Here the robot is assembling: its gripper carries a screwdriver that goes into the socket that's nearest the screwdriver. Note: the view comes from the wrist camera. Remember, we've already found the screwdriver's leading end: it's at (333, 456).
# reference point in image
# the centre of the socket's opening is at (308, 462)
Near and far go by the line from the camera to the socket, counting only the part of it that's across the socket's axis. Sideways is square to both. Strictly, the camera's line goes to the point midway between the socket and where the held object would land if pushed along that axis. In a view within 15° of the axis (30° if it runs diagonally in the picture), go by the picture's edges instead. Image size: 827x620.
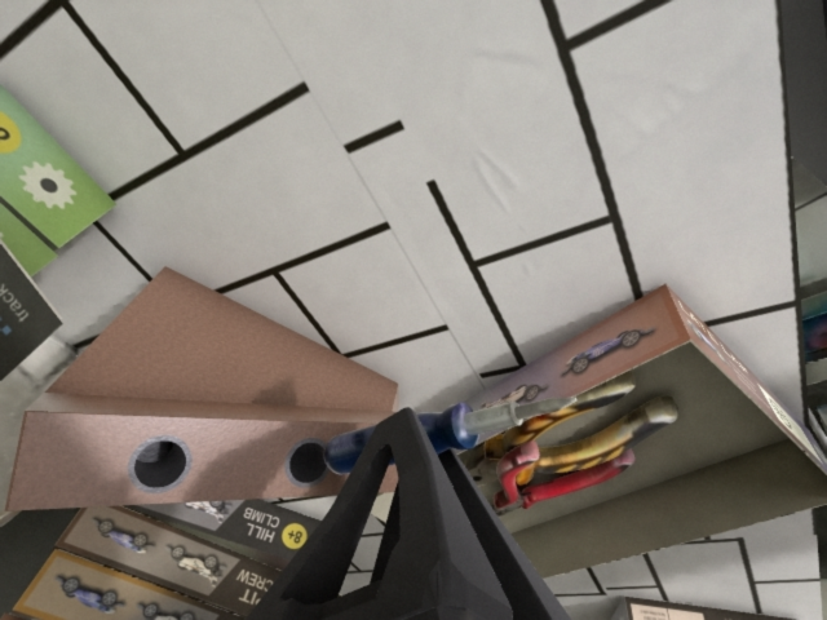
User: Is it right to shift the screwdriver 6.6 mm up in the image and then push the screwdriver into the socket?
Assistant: Not yet. That move goes the wrong way. Swing the screwdriver's rear end 24° down in the image and 5° closer to the camera, pivoting on its leading end. Move the screwdriver 6.6 mm down in the image. Then push it straight in.
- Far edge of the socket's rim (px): (324, 471)
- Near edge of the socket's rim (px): (293, 453)
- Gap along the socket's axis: 15.6 mm
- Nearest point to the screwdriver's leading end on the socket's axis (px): (323, 471)
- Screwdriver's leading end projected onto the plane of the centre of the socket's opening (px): (318, 448)
